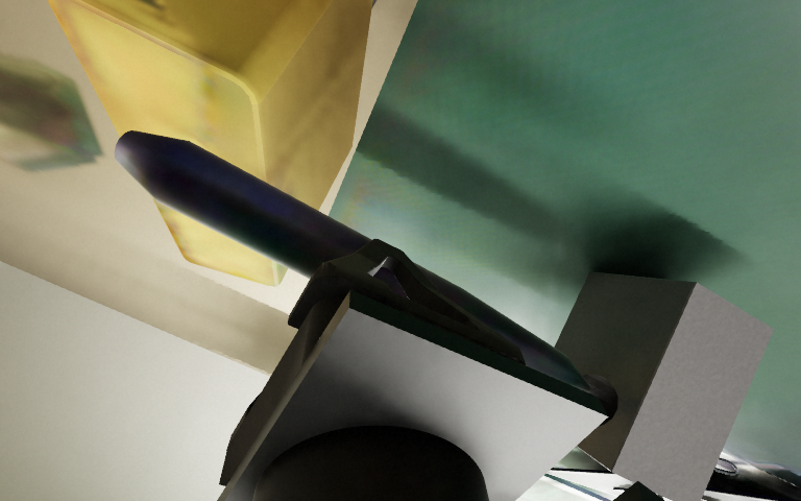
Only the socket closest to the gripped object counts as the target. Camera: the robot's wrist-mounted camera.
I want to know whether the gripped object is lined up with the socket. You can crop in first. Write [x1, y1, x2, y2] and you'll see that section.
[520, 320, 670, 470]
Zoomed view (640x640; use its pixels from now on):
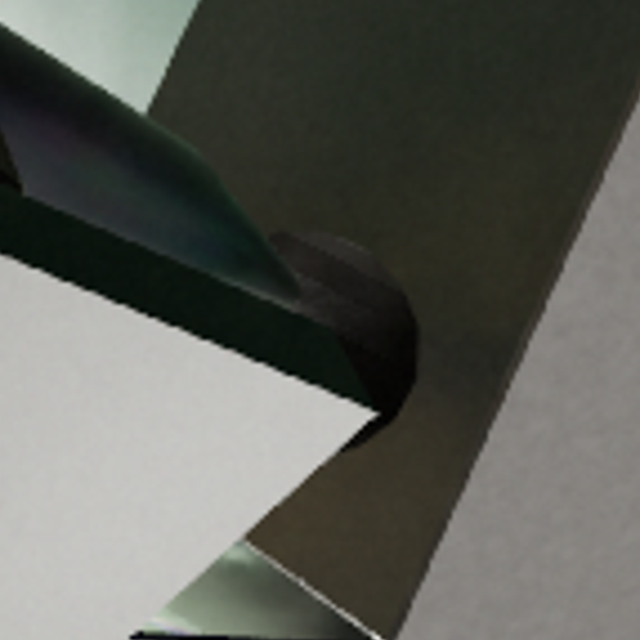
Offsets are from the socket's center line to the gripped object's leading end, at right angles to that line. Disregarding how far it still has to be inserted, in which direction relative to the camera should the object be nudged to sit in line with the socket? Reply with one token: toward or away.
away
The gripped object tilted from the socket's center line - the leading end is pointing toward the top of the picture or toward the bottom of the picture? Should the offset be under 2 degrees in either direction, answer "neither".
neither
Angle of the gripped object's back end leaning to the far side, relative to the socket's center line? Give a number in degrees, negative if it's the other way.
1.1
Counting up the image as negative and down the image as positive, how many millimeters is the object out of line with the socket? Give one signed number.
-4.3 mm
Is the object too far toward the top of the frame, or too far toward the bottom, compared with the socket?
Too far toward the top
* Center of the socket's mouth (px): [296, 339]
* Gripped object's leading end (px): [278, 288]
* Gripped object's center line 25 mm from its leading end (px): [100, 195]
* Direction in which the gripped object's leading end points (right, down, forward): [0.87, 0.47, 0.18]
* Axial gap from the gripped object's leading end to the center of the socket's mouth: 6.6 mm
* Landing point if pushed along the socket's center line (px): [324, 311]
